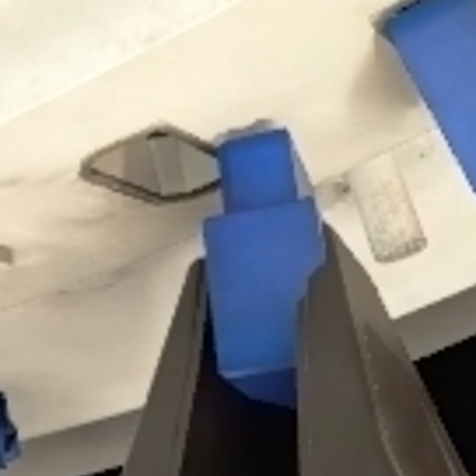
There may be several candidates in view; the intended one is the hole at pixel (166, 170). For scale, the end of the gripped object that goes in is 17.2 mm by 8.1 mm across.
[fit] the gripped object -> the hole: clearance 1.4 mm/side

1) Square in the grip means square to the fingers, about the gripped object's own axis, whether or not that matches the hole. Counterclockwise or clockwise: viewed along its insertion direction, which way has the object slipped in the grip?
It has slipped clockwise in the grip.
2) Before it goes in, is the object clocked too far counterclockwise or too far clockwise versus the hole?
clockwise
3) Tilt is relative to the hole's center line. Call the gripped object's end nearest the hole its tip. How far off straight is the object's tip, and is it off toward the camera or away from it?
5°, away from the camera
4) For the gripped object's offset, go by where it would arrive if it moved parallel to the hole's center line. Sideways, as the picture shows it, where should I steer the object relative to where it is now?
Further left
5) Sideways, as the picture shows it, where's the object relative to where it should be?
Too far right
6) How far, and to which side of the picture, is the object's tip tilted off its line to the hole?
7° to the right
